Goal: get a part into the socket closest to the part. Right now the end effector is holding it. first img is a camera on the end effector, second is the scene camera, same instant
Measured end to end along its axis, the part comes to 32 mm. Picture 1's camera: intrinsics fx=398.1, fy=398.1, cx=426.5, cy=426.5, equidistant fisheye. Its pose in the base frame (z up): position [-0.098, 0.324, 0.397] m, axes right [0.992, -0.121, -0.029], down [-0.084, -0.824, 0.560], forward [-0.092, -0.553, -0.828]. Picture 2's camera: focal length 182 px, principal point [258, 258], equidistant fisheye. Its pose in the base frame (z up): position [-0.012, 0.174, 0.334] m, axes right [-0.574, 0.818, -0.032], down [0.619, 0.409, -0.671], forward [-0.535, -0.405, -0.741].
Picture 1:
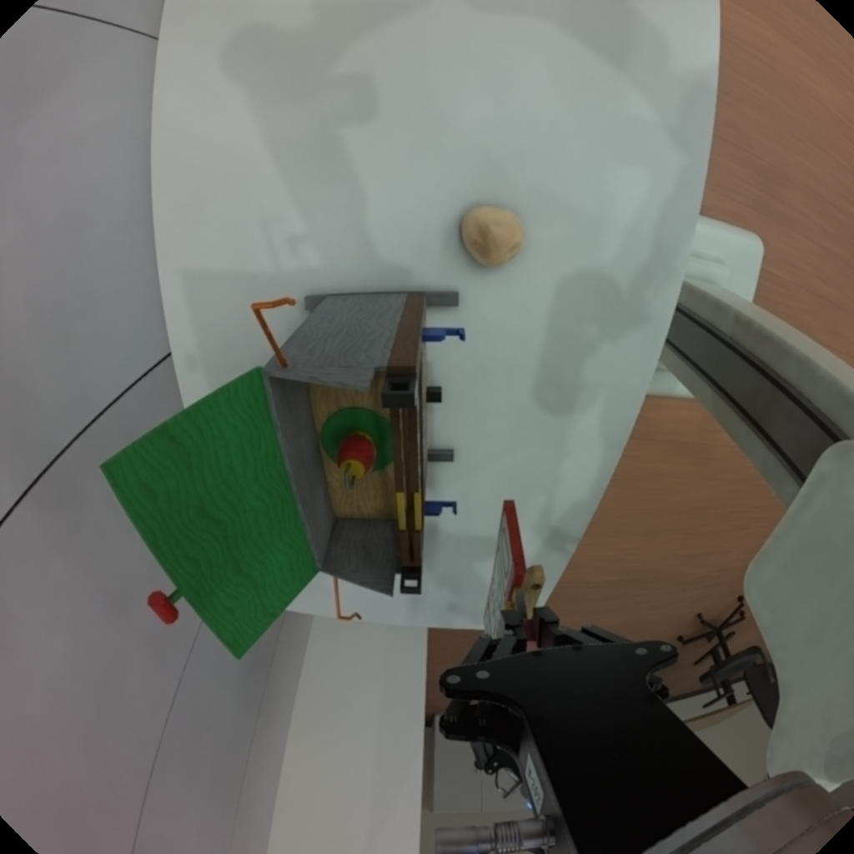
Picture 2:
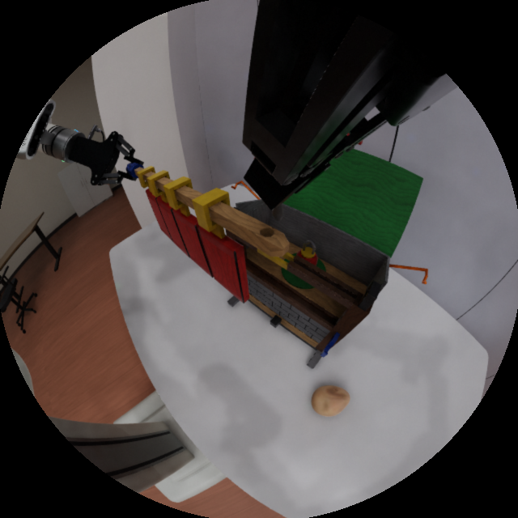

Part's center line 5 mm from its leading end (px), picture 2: [277, 211]
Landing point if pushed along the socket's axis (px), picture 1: [518, 588]
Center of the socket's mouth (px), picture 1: [535, 586]
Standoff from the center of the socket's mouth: 1.3 mm
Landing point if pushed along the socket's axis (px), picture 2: [278, 222]

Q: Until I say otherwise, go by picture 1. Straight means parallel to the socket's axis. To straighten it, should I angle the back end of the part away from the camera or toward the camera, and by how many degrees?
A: Toward the camera, 9 degrees
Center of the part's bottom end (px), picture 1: [518, 590]
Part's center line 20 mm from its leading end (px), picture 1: [523, 624]
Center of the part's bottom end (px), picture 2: [278, 220]

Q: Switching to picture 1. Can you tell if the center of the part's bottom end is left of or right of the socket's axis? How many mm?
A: Left, 9.2 mm

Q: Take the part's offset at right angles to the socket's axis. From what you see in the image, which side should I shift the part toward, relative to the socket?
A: The right
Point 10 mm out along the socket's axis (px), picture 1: [538, 602]
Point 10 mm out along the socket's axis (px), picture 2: [267, 213]
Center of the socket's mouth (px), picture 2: [267, 232]

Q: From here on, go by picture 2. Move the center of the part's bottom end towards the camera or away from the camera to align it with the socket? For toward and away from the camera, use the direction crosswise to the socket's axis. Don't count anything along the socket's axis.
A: Towards

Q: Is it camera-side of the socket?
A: No.

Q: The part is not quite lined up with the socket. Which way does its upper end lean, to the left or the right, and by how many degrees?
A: To the left, 8°
